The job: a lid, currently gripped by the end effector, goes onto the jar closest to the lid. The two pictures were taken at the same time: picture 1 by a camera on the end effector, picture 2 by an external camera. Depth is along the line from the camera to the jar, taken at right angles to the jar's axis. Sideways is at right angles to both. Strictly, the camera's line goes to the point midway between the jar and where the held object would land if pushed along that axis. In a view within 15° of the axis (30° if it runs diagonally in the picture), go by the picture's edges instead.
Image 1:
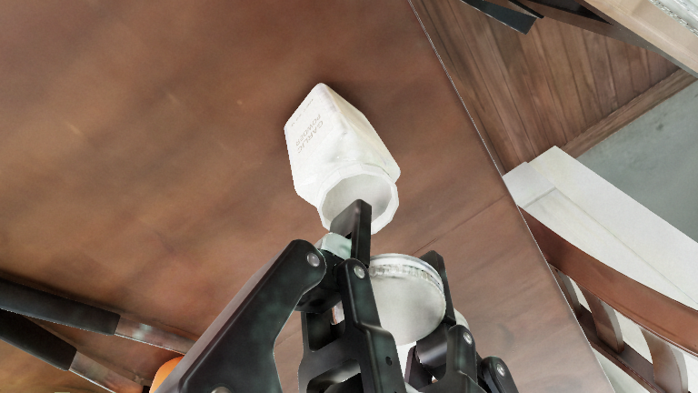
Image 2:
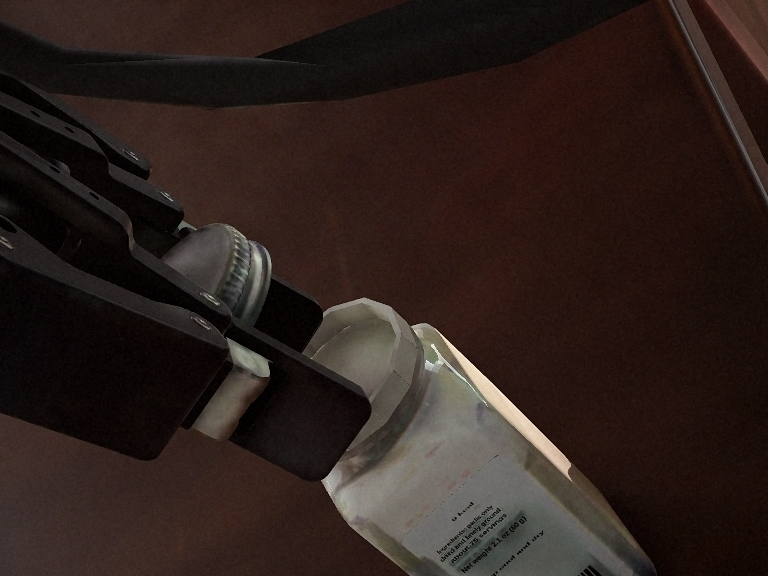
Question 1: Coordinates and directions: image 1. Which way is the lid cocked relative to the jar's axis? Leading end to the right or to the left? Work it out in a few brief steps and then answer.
Leading end at [387, 294]
10 mm back along its center line: [390, 313]
If it were straight, that would be at [395, 314]
The difference has a component of 4.8 px to the left
At about 2.61 px/mm, that's 4.8 / 2.61 = 1.8 mm
Its rear end leans asin(1.8 / 10) = 10° that way, so its leading end points to the right
So: Right
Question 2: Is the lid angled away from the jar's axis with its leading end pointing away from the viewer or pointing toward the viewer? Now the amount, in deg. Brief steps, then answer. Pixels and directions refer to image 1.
Leading end at [387, 294]
10 mm back along its center line: [390, 313]
If it were straight, that would be at [395, 314]
The difference has a component of 1.5 px toward the viewer
At about 1.59 px/mm, that's 1.5 / 1.59 = 0.9 mm
Its rear end leans asin(0.9 / 10) = 5° that way, so its leading end points away from the viewer
So: 5° away
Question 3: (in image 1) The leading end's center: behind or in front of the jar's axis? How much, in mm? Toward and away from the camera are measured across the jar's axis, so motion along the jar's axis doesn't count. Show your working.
Image 1: leading end at [387, 294], jar at [359, 206]
Image 2: leading end at [201, 332], jar at [331, 368]
Let g be the gap along the axis, d the offset away from image 1's camera, and s the offset to the right in image 1
s ≈ -2.6 mm
In image 1 it looks 36.9 mm out along the axis: 0.62 g + 0.78 d + 0.01 s = 36.9
In image 2 it looks 25.5 mm out along the axis: 0.8 g - 0.45 d - 0.39 s = 25.5
Solving: g = 39.6 mm, d = 15.9 mm
So: 15.9 mm behind
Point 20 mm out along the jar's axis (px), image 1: [370, 234]
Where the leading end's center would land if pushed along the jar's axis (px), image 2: [314, 429]
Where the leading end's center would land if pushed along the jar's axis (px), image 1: [363, 232]
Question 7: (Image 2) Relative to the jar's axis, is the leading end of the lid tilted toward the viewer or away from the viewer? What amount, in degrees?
11° toward
